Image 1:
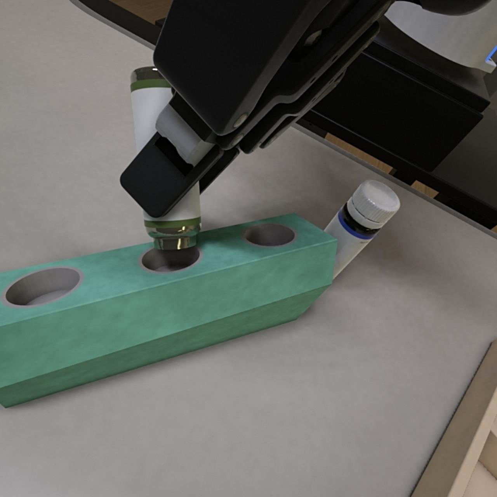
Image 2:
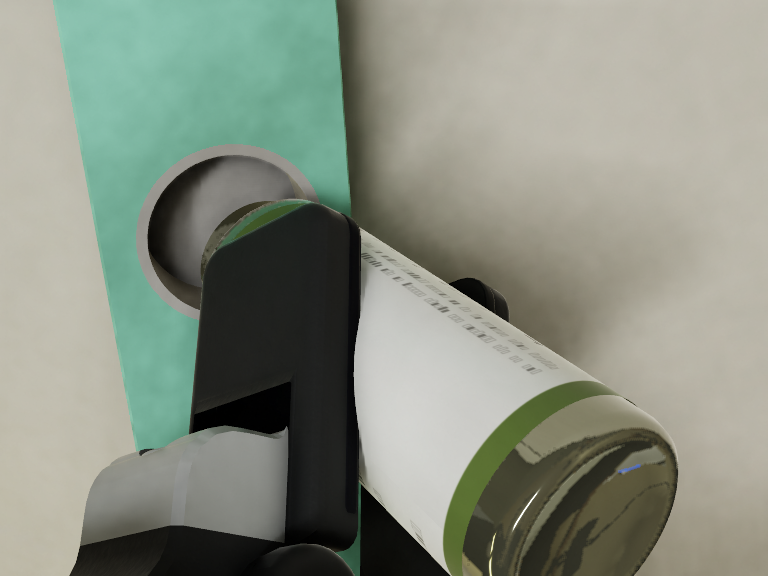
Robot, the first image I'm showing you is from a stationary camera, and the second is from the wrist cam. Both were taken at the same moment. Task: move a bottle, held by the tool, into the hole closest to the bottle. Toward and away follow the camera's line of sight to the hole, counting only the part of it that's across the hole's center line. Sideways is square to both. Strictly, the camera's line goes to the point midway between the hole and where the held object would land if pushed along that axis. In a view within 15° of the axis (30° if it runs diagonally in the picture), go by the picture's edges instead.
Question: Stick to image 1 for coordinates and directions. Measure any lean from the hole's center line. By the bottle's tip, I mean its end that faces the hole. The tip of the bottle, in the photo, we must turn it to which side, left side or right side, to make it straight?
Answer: right
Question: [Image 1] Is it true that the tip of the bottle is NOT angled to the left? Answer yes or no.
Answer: no
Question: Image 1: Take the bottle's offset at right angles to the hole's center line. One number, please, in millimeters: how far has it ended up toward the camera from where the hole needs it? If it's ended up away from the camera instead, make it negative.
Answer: -3 mm
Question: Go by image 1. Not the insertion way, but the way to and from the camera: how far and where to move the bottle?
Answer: 3 mm closer to the camera
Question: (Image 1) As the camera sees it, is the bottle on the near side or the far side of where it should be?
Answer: the far side
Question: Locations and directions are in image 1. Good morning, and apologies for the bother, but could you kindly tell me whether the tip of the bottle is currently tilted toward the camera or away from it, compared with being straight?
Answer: Toward
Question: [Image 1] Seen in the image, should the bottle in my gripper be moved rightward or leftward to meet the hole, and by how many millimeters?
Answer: Leftward, 2 mm
